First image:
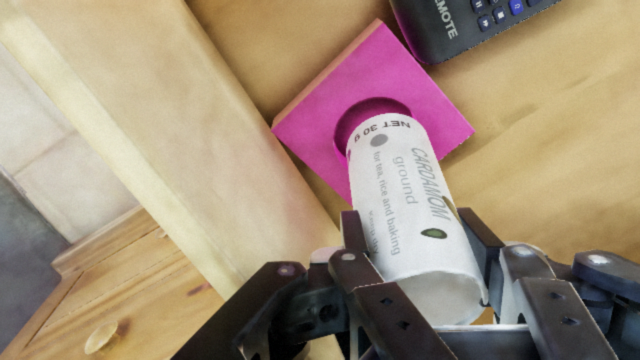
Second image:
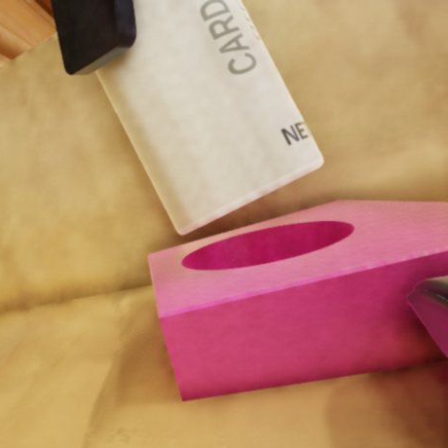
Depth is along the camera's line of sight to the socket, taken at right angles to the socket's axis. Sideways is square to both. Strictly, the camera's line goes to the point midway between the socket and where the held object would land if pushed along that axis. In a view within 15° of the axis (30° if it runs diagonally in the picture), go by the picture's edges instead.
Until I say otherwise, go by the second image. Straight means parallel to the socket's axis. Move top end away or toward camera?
toward
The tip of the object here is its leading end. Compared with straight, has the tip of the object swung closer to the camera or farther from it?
closer
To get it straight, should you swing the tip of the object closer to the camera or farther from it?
farther
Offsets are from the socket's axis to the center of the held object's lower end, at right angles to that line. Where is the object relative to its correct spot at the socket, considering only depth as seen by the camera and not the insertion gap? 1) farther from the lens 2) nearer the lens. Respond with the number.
2
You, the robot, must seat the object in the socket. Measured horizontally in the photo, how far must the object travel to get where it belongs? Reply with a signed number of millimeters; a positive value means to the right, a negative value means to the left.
+0.8 mm
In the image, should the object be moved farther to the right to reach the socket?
Yes
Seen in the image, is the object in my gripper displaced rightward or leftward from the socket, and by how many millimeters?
Leftward, 0.8 mm
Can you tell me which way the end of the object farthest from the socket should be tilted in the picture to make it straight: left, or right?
Right
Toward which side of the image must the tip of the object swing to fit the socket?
Left
